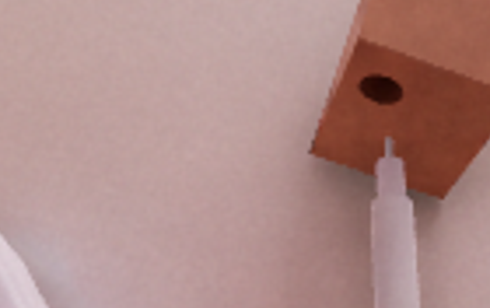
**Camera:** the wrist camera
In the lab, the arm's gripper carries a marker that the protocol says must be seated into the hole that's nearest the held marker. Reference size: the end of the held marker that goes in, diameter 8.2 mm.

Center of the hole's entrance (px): (381, 89)
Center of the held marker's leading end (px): (388, 138)
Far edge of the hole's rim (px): (377, 102)
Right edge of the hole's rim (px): (403, 96)
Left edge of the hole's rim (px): (358, 83)
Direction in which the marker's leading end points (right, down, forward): [-0.05, -0.83, 0.55]
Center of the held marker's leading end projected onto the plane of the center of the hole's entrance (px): (397, 102)

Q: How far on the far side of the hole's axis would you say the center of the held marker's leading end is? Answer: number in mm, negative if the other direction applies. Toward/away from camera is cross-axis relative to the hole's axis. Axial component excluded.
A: 2.8

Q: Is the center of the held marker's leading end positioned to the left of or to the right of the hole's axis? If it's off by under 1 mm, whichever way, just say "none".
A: Right

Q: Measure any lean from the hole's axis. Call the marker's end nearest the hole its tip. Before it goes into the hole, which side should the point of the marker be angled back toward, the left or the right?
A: It should be angled back toward the right.
